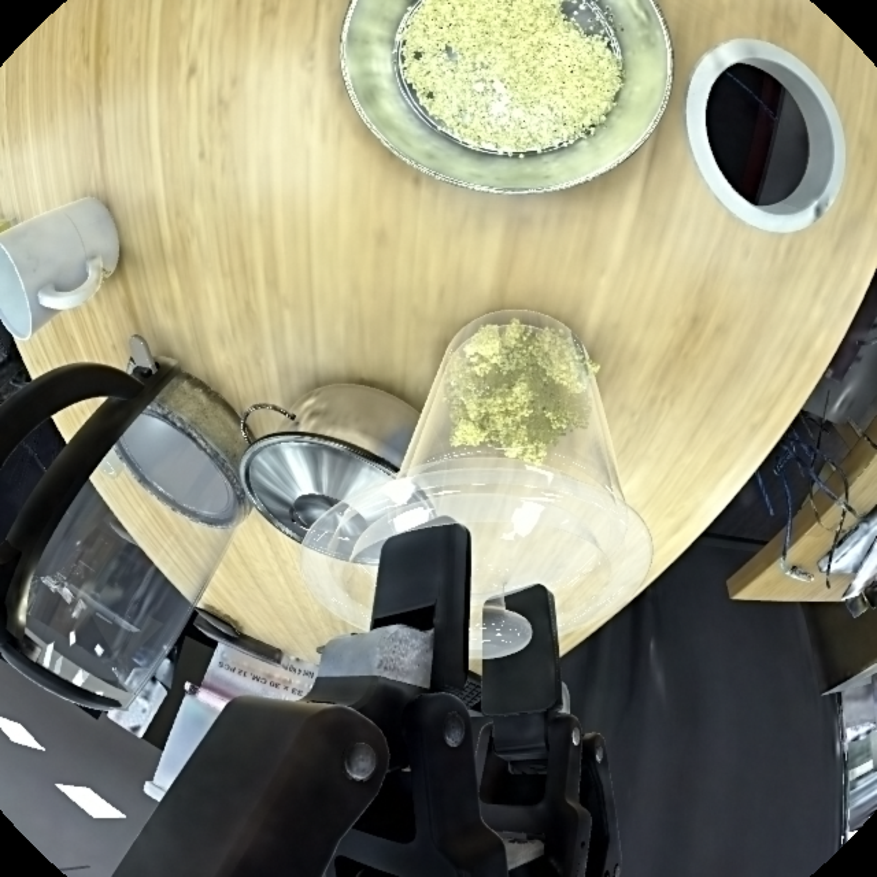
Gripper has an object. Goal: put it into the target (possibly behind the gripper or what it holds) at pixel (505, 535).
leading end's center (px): (476, 548)
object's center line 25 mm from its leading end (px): (477, 633)
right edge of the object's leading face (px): (604, 543)
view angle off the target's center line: 56 degrees
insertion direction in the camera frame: [0.18, -0.67, 0.72]
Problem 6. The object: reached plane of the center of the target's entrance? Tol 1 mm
no
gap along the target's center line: 0.021 m
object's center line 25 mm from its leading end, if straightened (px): (462, 632)
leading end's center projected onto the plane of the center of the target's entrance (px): (484, 492)
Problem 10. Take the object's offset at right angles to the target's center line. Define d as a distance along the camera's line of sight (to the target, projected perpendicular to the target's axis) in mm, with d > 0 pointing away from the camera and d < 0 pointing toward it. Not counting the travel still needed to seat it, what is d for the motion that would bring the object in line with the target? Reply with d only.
23
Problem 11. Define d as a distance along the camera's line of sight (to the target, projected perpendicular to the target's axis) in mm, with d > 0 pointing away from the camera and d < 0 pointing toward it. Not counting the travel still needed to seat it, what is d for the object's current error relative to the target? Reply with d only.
-23
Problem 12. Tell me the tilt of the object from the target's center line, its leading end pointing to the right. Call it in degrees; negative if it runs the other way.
-9
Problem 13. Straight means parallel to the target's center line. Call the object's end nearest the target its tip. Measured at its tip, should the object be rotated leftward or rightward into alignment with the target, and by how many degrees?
Rightward, 9°
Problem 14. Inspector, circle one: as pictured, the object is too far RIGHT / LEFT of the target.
Left
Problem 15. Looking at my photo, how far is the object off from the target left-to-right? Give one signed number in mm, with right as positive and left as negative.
-9 mm
